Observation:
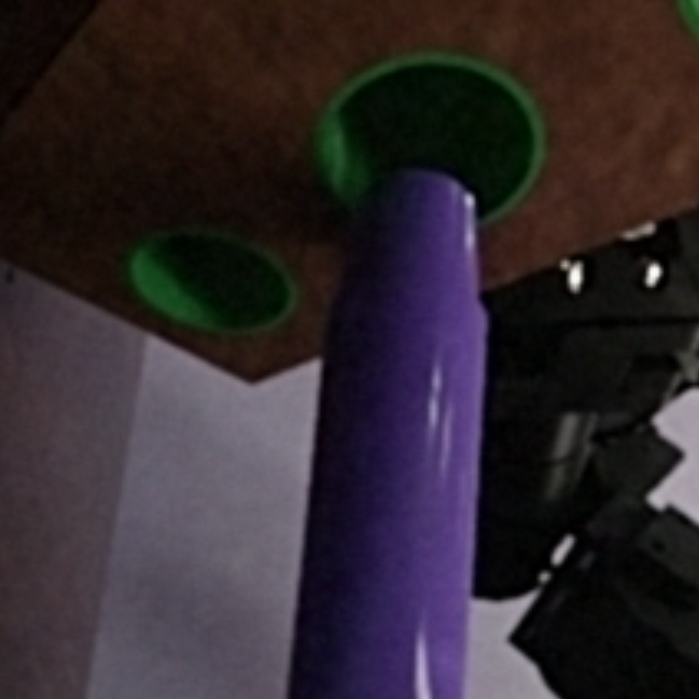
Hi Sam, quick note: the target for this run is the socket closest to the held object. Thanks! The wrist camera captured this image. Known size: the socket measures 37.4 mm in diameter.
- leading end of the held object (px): [414, 212]
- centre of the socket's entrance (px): [427, 160]
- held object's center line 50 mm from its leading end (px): [394, 457]
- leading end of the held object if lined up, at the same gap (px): [426, 165]
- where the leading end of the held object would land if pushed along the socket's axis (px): [414, 208]
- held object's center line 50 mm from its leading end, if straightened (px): [399, 457]

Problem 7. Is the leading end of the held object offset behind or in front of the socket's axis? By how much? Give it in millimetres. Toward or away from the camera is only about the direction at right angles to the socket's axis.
behind, 12 mm

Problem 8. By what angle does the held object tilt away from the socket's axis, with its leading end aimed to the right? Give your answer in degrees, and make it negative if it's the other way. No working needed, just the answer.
+1
